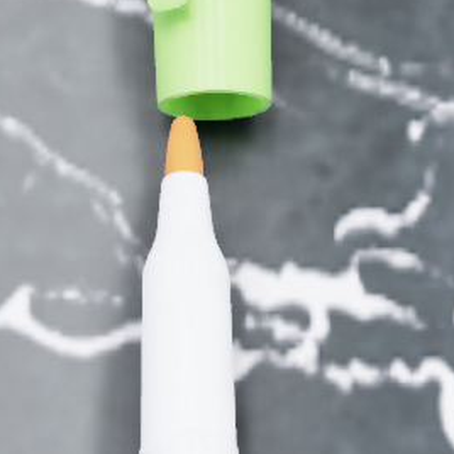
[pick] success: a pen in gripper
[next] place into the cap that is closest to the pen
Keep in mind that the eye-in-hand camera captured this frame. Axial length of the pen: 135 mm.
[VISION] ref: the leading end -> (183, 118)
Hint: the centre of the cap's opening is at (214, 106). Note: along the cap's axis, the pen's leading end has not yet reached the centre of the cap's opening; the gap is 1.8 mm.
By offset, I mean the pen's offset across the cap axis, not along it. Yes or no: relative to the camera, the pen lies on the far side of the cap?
No
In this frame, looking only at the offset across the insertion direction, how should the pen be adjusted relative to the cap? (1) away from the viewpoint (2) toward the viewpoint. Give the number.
1
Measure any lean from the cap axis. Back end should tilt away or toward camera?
away
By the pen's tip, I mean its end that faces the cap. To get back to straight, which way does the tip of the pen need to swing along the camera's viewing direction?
Toward the camera
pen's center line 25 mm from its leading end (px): (187, 371)
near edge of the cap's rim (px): (214, 92)
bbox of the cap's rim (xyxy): [165, 92, 263, 118]
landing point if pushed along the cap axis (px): (182, 98)
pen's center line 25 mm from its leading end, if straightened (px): (191, 389)
